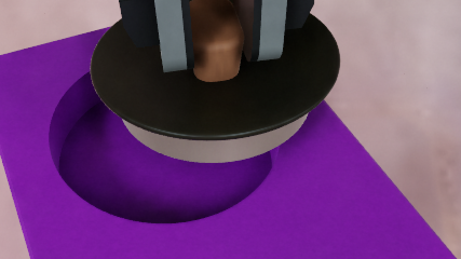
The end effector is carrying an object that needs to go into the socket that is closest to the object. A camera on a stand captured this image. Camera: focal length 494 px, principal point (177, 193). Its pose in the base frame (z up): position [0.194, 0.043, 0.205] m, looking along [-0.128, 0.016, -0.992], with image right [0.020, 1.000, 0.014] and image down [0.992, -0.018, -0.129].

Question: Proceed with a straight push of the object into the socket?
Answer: Not yet. Swing the object's tail end 4° right and 6° toward the camera, pivoting on its leading end. Shift the object 12.6 mm left and 6.4 mm toward the camera. Then push it straight in.

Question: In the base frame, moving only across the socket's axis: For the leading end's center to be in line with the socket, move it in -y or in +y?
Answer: -y

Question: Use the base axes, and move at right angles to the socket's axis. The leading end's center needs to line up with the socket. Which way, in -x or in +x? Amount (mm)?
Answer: +x, 5.0 mm

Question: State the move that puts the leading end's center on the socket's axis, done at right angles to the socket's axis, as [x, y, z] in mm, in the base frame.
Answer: [5.0, -13.0, 2.6]

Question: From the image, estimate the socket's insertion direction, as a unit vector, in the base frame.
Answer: [0.46, 0.00, -0.89]

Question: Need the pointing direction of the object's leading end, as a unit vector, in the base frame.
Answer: [0.54, 0.07, -0.84]
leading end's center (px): (213, 96)
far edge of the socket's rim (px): (170, 49)
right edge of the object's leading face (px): (310, 92)
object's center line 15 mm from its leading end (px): (212, 46)
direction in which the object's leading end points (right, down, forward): [0.07, 0.65, 0.76]
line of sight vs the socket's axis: 42°
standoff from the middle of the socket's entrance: 4.9 mm
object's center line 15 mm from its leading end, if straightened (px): (217, 50)
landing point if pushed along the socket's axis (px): (212, 109)
